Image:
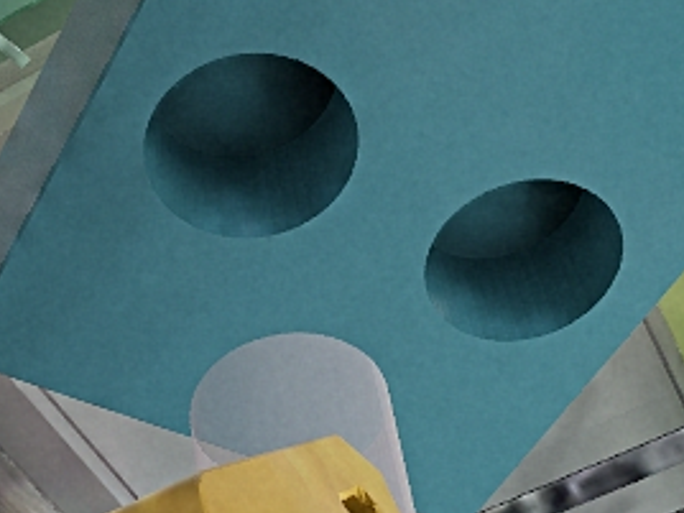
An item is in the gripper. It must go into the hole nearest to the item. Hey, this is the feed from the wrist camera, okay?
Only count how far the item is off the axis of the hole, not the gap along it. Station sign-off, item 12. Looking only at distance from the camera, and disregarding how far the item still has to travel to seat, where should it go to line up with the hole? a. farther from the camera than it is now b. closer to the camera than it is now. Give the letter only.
b

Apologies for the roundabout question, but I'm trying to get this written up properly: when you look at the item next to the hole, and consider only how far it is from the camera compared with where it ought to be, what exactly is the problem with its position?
It's too far from the camera
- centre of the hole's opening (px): (251, 149)
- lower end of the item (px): (289, 410)
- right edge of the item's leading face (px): (388, 395)
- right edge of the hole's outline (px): (358, 132)
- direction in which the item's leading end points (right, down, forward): [-0.09, -0.65, 0.75]

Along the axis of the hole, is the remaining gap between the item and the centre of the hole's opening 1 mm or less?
no
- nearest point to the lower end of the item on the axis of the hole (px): (285, 370)
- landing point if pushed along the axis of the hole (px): (255, 188)
